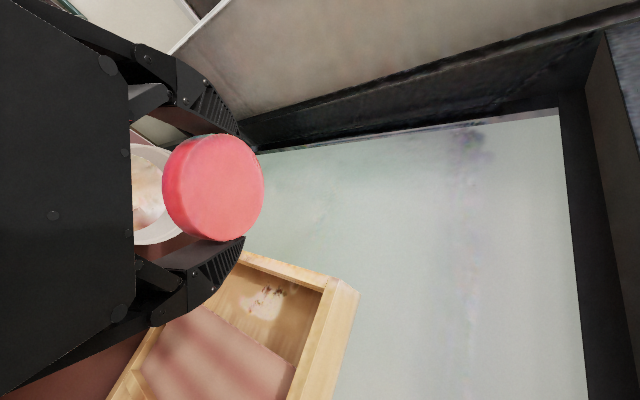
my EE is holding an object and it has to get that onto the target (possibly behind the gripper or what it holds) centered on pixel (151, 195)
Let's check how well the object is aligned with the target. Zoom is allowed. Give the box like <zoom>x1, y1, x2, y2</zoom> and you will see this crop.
<zoom>40, 60, 320, 340</zoom>
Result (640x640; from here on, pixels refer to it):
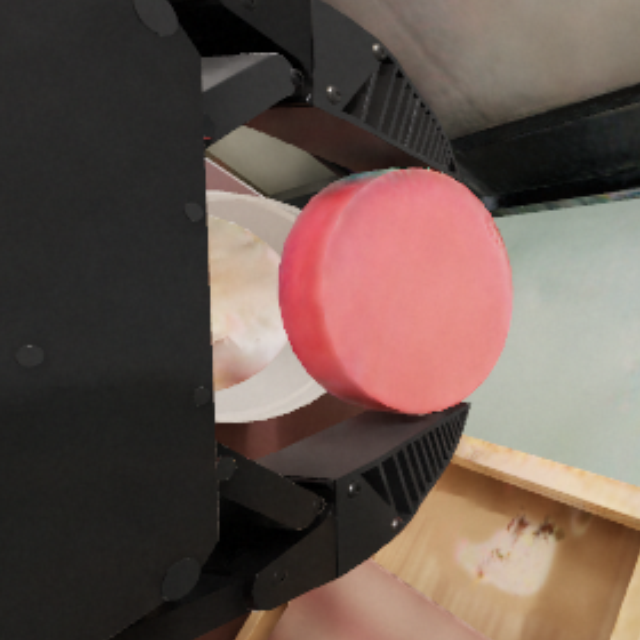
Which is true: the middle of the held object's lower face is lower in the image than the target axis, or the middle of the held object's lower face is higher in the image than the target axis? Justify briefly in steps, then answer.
Leading end at [399, 292], target at [254, 309]
Gap along the axis ≈ 20.5 mm
Pushed straight on, it lands at [368, 291]
Its miss has a component of 21.0 px up in the image
Scale that way ≈ 3.24 px/mm
Offset = 21.0 / 3.24 = 6.5 mm
So: Higher
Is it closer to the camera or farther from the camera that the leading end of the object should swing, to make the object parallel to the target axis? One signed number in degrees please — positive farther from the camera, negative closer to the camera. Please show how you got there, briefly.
Leading end at [399, 292]
10 mm back along its center line: [423, 292]
If it were straight, that would be at [417, 292]
The difference has a component of 7.4 px farther from the camera
At about 3.17 px/mm, that's 7.4 / 3.17 = 2.3 mm
Its rear end leans asin(2.3 / 10) = 13° that way, so its leading end points closer to the camera
So: 13
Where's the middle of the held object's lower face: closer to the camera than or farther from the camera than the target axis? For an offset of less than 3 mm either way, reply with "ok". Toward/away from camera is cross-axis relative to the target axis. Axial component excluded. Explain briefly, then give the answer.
Leading end at [399, 292], target at [254, 309]
Gap along the axis ≈ 20.5 mm
Pushed straight on, it lands at [368, 291]
Its miss has a component of 113.3 px farther from the camera
Scale that way ≈ 3.58 px/mm
Offset = 113.3 / 3.58 = 31.6 mm
So: Farther
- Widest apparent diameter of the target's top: 277 px
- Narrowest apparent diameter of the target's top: 227 px
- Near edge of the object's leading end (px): [277, 284]
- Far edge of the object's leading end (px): [480, 297]
